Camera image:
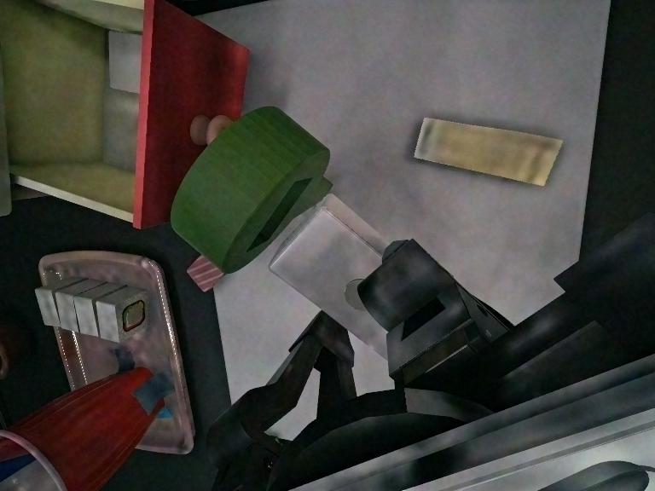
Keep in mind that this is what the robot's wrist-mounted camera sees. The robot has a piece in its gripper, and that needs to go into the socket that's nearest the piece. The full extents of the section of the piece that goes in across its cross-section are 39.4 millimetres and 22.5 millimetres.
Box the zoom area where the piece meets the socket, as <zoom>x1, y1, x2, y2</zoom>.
<zoom>190, 110, 420, 340</zoom>
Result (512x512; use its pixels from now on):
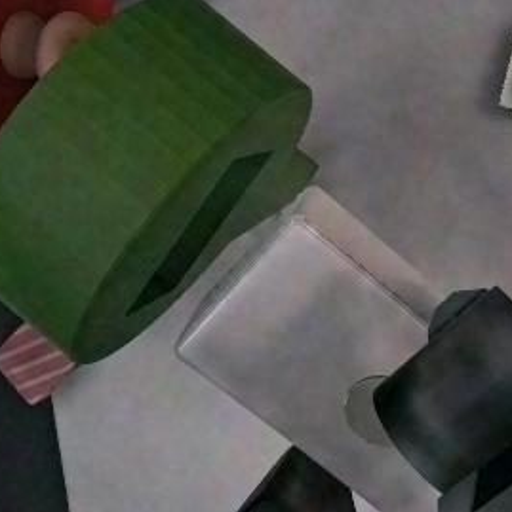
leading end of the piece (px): (239, 263)
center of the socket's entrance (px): (201, 231)
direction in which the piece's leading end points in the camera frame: [-0.76, -0.63, -0.19]
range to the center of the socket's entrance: 17.0 cm
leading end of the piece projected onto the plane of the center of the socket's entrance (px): (188, 220)
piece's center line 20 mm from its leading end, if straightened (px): (317, 328)
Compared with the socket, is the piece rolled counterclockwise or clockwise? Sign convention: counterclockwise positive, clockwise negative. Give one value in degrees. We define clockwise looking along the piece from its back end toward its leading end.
1.3
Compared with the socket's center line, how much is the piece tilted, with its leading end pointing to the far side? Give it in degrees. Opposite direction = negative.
-13.3
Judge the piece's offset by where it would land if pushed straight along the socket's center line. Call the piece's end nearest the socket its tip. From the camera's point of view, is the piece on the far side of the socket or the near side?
The near side
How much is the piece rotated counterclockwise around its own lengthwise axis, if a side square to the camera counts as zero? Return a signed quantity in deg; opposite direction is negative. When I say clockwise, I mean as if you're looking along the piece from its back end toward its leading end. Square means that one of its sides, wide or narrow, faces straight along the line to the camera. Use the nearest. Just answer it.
23.9
